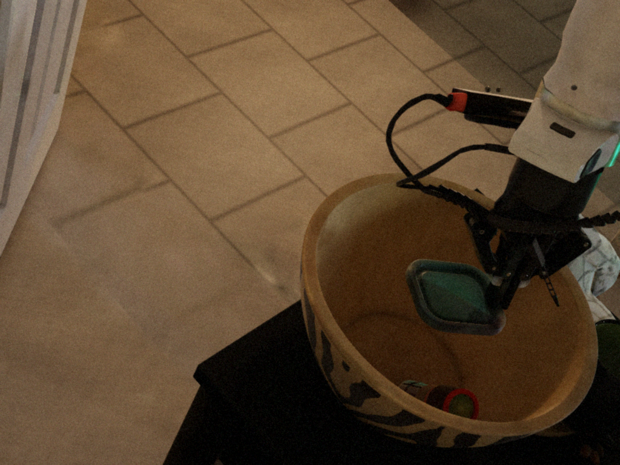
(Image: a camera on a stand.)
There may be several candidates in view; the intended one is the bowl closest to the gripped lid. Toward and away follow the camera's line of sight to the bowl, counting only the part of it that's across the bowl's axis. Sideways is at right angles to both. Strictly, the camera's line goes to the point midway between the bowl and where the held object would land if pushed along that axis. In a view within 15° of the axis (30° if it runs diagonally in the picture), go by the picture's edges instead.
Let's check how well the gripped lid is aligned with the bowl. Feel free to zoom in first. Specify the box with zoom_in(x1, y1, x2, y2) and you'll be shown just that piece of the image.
zoom_in(240, 85, 620, 465)
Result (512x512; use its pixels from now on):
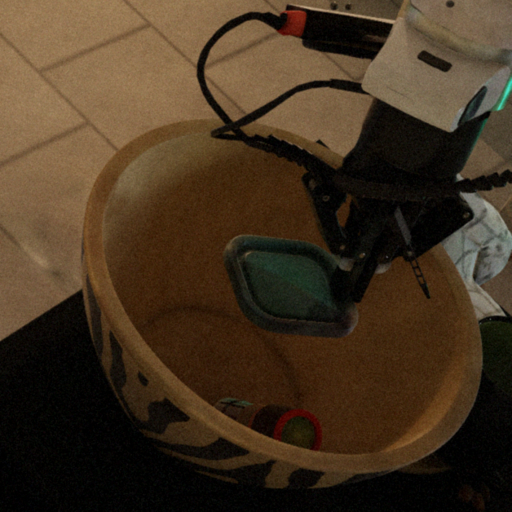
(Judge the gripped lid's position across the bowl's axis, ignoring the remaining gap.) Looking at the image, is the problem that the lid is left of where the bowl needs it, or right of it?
It's right of it.
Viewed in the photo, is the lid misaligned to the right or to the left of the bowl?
Right
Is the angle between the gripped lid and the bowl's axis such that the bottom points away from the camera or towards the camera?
towards
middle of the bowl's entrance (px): (255,327)
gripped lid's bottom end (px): (288,288)
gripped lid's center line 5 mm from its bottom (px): (290,283)
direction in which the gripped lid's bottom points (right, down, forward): [-0.29, 0.73, 0.62]
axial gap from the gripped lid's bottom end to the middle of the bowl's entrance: 51.2 mm
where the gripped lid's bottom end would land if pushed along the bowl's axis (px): (259,328)
